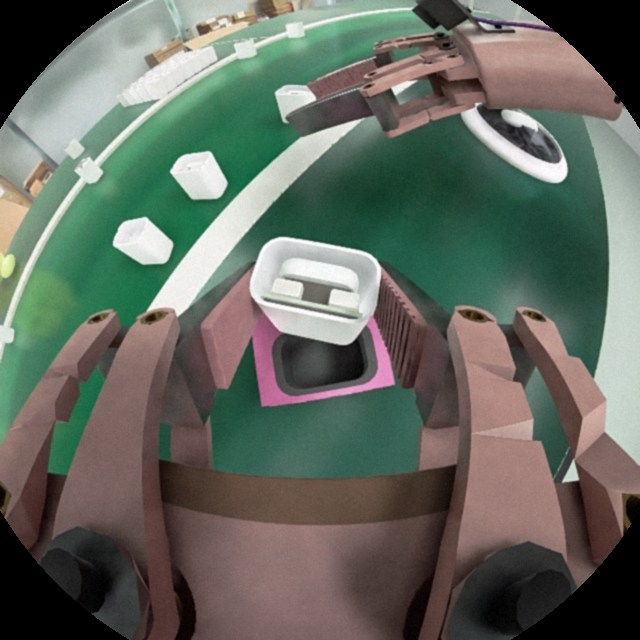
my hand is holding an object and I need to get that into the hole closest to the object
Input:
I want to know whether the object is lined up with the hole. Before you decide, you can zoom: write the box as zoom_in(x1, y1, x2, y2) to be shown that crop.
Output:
zoom_in(200, 250, 410, 460)
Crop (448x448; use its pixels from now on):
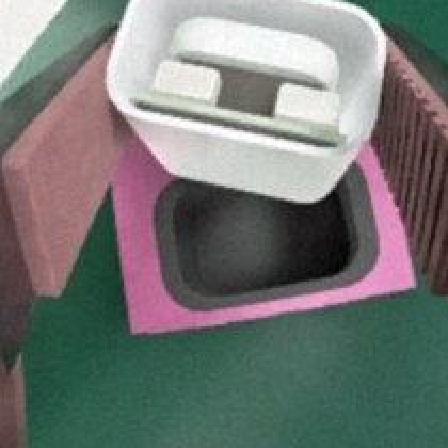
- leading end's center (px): (251, 137)
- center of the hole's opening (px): (264, 230)
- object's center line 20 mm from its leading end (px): (249, 109)
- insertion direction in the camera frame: [0.10, 0.24, 0.97]
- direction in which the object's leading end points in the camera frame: [0.01, 0.26, 0.96]

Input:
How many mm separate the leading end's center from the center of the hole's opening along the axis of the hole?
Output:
Unclear when looking along the axis: about 5 to 19 mm. A side view would settle it.
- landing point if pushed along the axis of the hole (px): (256, 149)
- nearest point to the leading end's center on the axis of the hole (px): (259, 225)

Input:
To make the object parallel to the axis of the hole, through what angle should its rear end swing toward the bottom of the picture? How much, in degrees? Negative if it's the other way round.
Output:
1

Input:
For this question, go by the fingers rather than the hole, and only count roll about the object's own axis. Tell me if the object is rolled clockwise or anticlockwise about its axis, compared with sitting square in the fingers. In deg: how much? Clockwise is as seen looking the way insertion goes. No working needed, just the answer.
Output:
clockwise, 13 degrees

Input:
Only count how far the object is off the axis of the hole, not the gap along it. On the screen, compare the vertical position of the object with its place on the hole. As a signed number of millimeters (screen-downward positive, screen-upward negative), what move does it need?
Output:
+21.0 mm

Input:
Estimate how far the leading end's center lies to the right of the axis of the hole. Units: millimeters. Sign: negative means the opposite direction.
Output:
-2.0

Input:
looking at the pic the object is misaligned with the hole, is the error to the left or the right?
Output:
to the left

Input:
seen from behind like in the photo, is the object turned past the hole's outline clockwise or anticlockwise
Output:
clockwise

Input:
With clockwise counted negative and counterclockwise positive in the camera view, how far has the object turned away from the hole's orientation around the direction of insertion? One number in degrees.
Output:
-22°
